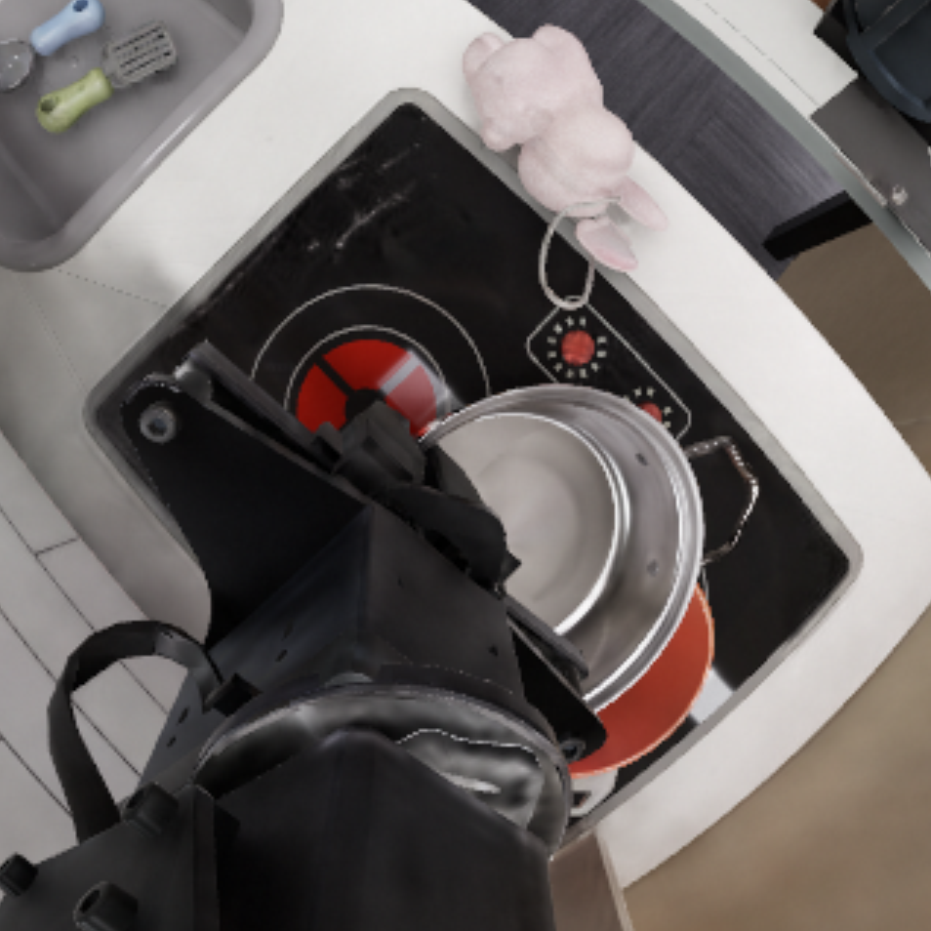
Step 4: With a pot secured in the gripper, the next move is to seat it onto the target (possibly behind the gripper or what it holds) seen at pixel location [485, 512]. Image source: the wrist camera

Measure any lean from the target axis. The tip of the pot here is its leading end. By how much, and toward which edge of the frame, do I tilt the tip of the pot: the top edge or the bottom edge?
9° toward the bottom edge

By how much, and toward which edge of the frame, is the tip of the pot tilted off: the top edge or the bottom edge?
9° toward the top edge

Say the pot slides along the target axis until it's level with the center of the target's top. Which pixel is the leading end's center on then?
[485, 509]

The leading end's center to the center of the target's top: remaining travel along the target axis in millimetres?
Can't tell exactly from nearly end-on: roughly 32 to 58 mm. A side view would settle it.

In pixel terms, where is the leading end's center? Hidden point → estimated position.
[496, 543]

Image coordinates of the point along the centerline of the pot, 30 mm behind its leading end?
[534, 587]

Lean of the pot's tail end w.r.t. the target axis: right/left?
Right
